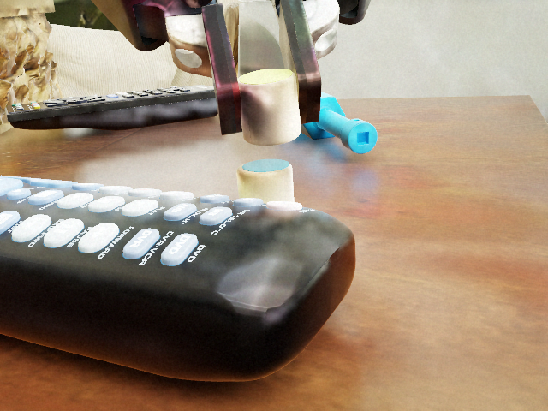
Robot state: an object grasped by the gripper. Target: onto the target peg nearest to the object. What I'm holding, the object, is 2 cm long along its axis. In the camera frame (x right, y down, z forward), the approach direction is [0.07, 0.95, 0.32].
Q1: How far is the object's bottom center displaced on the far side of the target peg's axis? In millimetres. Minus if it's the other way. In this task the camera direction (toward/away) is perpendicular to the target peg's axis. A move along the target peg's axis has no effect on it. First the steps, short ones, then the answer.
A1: Bottom at (272, 135), target peg at (263, 165)
Gap along the axis ≈ 9.8 mm
Pushed straight on, it lands at (274, 165)
Its miss has a component of 0.9 px towards the camera
Scale that way ≈ 0.79 px/mm
Offset = 0.9 / 0.79 = 1.1 mm
Answer: -1.1
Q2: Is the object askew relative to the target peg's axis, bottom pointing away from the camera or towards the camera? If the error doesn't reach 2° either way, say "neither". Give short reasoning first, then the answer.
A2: Bottom at (272, 135)
10 mm back along its center line: (268, 105)
If it were straight, that would be at (270, 104)
The difference has a component of 0.8 px towards the camera
At about 0.52 px/mm, that's 0.8 / 0.52 = 1.5 mm
Its upper end leans asin(1.5 / 10) = 9° that way, so its bottom points away from the camera
Answer: away
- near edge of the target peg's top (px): (264, 173)
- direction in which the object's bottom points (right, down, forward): [0.11, 0.88, 0.46]
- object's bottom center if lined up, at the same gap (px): (261, 135)
